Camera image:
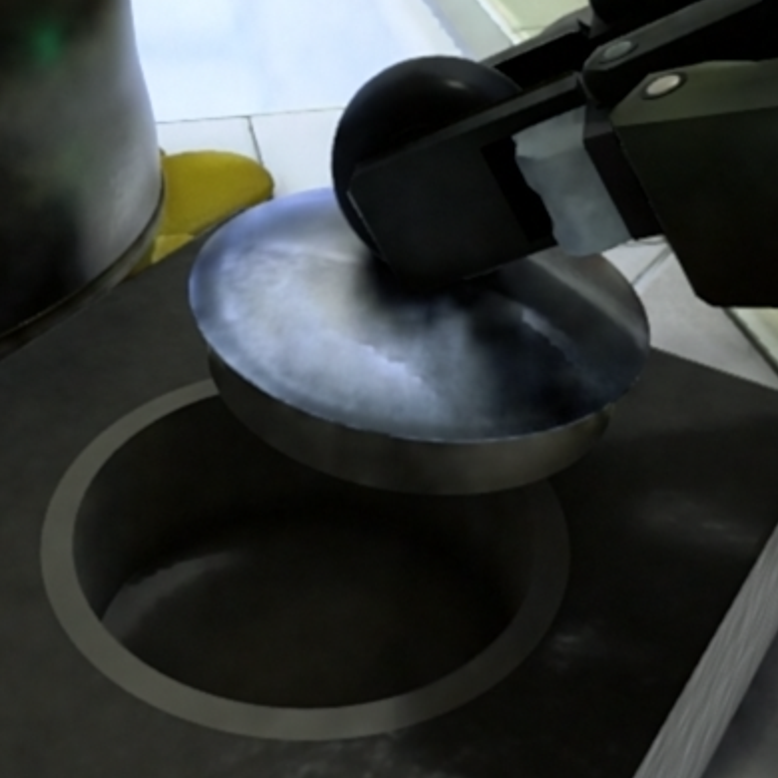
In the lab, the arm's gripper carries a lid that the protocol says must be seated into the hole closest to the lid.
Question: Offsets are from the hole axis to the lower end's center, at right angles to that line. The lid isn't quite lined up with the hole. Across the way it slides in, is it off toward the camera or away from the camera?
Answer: away

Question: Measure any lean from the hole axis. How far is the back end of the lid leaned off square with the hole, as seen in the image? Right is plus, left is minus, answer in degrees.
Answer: 5°

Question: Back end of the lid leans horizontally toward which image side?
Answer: Right

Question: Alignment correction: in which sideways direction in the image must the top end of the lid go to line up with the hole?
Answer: Left

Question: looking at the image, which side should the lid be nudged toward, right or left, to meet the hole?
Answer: left
